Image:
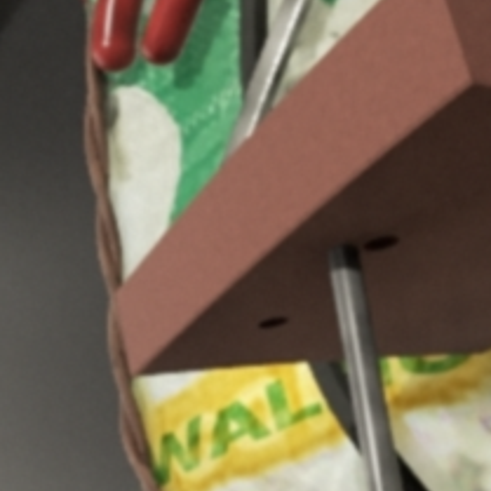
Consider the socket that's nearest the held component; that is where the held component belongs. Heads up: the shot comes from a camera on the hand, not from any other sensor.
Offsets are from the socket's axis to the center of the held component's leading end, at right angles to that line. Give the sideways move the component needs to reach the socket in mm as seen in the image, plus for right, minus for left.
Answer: +6.3 mm
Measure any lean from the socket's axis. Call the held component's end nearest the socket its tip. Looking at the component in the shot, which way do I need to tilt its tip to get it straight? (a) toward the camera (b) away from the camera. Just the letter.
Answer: a
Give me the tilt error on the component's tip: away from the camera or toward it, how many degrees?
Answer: Away from the camera, 11.2°
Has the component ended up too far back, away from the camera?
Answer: No
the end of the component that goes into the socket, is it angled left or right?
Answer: right
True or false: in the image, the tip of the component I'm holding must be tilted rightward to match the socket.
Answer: False
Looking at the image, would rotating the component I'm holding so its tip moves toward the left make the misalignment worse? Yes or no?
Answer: No
